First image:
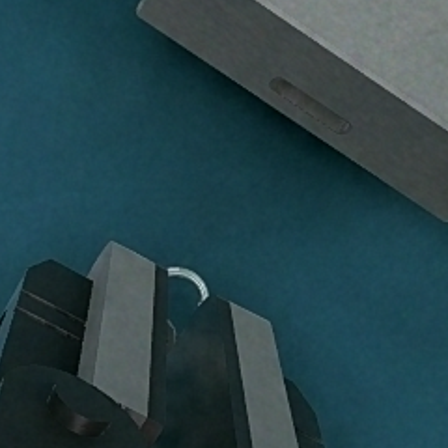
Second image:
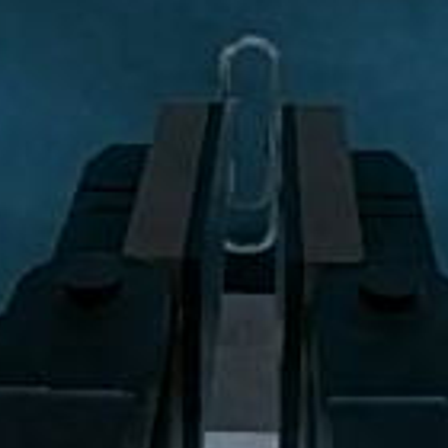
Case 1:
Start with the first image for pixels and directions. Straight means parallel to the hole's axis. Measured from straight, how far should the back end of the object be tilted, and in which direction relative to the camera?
27°, toward the camera
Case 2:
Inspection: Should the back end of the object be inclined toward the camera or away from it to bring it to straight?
The back end should be inclined 27° toward the camera.
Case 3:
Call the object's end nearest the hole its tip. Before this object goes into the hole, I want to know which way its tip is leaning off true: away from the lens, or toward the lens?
Toward the lens
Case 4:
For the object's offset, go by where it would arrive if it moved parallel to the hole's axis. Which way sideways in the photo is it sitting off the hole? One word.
left
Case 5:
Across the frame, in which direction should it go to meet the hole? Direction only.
right
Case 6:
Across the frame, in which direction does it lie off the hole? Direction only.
left
